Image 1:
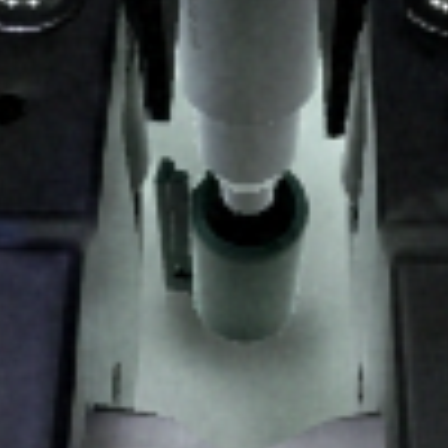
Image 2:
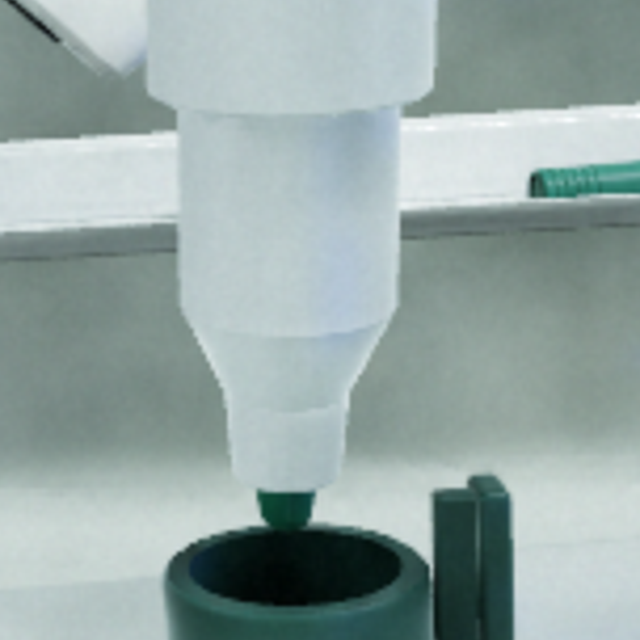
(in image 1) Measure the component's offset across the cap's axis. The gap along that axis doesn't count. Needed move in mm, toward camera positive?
-2.0 mm
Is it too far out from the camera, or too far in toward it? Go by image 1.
Too far in toward the camera, 2.0 mm.
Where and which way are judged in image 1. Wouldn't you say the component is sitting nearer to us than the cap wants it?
Yes
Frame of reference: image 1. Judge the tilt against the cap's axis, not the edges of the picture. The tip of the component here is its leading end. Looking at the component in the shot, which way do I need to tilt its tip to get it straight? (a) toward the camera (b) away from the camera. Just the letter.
b
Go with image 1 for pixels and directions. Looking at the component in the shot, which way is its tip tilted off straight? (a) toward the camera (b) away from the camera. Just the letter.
a
